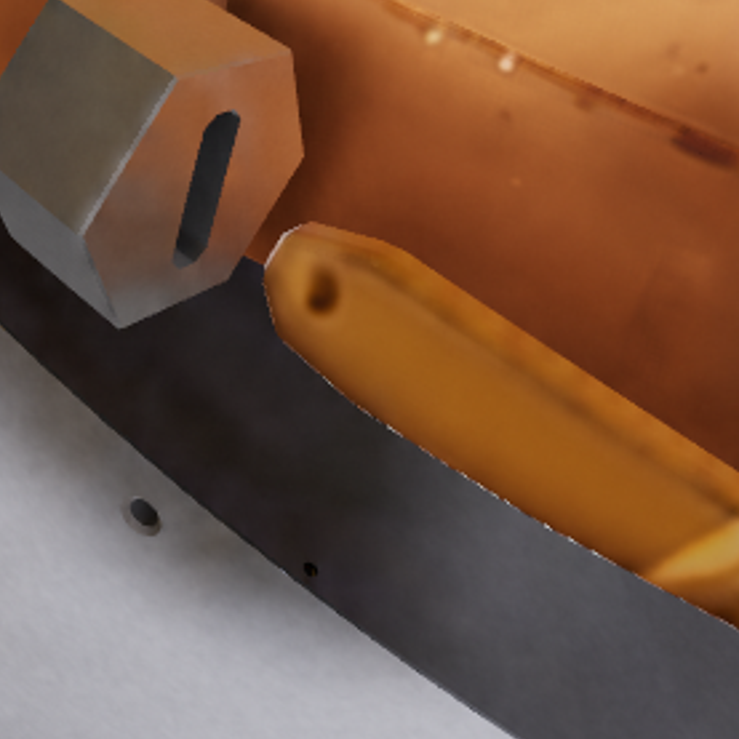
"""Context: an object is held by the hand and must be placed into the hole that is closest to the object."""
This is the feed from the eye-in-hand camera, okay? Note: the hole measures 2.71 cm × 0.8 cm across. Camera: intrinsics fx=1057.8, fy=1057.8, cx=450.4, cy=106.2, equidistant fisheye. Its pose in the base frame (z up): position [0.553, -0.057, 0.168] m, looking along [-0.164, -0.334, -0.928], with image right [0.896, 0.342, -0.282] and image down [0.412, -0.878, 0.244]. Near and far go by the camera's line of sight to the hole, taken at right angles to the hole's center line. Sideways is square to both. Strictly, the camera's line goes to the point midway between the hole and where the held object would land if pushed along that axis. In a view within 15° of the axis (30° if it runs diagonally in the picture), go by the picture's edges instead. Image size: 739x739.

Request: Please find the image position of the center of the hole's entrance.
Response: [205, 192]
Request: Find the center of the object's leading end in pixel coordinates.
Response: [272, 255]
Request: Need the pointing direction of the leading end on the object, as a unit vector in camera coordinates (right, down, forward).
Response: [-0.80, -0.47, 0.37]
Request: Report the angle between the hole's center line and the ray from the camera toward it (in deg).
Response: 59
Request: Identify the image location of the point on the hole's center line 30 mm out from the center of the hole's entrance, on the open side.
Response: [363, 301]
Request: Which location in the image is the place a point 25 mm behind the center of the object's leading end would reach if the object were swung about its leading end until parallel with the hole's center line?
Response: [401, 343]
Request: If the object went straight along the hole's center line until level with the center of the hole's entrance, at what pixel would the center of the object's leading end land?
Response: [232, 227]
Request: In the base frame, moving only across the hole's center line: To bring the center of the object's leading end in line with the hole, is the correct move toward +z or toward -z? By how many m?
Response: 0.0095 m +z
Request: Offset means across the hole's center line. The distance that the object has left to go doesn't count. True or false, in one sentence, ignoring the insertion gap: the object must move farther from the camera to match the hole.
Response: False, it must not move farther from the camera.
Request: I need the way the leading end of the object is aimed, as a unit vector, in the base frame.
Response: [-0.97, 0.01, -0.23]
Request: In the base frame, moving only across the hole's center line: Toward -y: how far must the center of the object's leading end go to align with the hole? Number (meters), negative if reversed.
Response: -0.0089
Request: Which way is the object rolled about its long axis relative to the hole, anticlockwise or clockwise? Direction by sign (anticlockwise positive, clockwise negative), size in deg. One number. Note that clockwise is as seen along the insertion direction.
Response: +1
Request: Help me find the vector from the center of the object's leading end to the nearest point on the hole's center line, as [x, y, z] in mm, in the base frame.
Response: [-2.2, 8.9, 9.5]
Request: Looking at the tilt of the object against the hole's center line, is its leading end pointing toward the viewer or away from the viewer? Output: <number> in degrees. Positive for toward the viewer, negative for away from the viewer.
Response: 0
